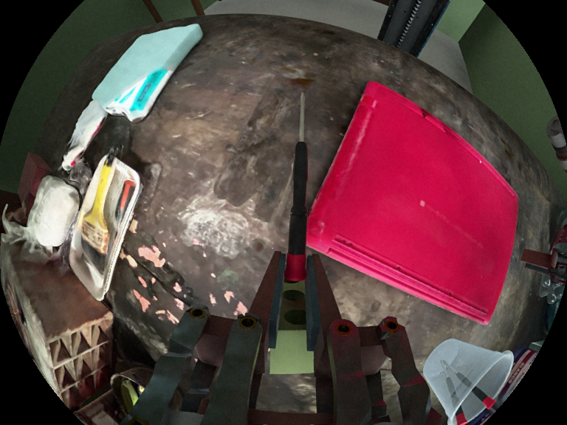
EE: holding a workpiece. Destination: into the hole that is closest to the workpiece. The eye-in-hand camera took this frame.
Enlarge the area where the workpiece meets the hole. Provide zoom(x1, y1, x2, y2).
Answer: zoom(210, 160, 380, 330)
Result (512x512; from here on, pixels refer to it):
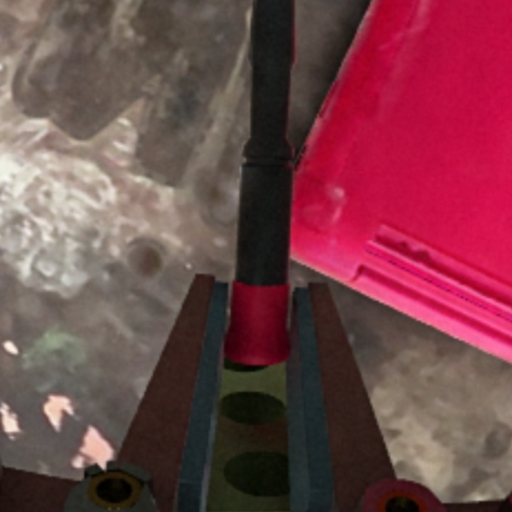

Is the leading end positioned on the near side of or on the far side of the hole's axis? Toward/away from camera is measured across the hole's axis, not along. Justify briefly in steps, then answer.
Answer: Leading end at [256, 354], hole at [251, 407]
Gap along the axis ≈ 17.2 mm
Pushed straight in, it lands at [250, 424]
Its miss has a component of 17.2 px to the near side
Scale that way ≈ 2.23 px/mm
Offset = 17.2 / 2.23 = 7.7 mm
=> Near side

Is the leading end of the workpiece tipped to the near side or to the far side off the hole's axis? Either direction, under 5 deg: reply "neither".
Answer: Near side

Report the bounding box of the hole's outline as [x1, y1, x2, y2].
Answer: [217, 391, 285, 424]

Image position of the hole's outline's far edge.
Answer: [252, 391]

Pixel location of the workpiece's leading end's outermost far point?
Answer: [257, 344]

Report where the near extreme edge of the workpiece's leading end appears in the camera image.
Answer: [255, 366]

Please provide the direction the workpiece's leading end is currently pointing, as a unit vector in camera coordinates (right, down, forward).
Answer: [-0.05, 1.00, 0.00]

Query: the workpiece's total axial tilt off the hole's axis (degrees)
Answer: 7 deg
